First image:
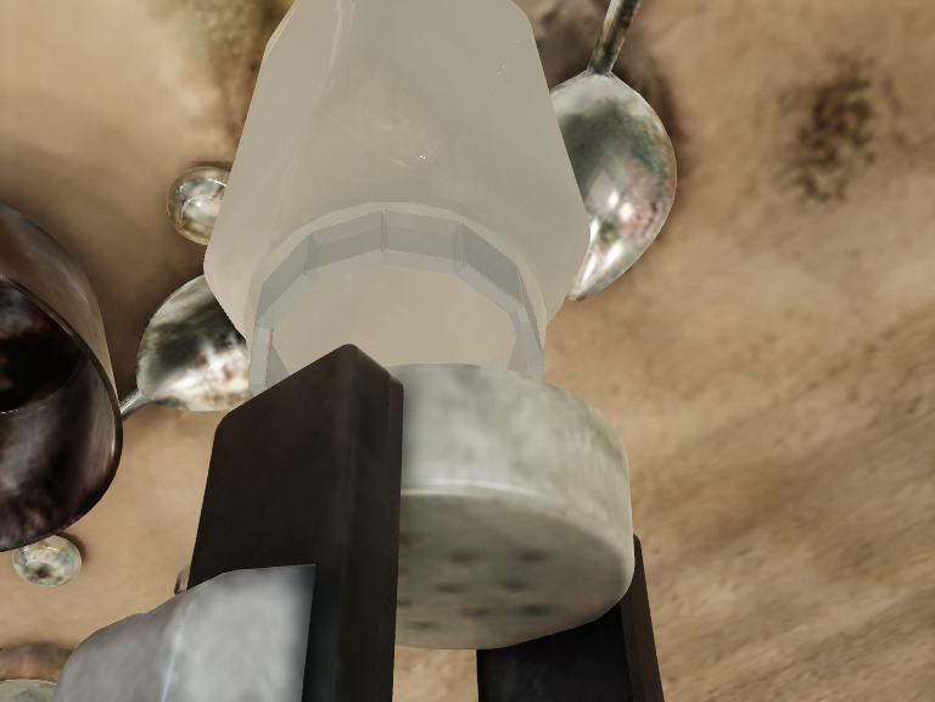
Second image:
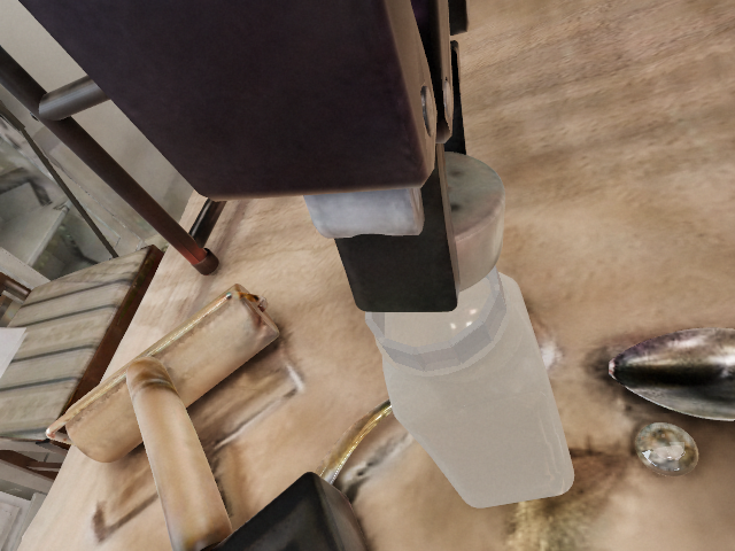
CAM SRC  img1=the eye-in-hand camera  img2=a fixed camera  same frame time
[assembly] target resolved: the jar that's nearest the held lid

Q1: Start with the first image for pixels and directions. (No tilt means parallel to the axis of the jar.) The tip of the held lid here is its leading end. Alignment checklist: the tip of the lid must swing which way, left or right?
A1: left

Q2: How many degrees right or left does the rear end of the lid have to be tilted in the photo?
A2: 5° right.

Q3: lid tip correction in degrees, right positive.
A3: -5

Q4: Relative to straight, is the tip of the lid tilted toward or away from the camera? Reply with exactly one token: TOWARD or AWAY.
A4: TOWARD

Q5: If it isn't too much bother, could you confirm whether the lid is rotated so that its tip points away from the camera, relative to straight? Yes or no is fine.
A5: No

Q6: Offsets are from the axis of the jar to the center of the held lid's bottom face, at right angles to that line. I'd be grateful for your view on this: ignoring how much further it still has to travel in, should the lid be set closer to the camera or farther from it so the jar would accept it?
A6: closer

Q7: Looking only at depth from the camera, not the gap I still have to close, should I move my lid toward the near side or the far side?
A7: Toward the near side.

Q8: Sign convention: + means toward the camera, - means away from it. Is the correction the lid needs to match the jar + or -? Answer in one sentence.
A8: The correction is +.

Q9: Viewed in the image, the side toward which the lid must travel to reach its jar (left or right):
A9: Left

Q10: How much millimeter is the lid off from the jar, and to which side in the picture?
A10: 6 mm to the right

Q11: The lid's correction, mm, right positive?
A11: -6 mm
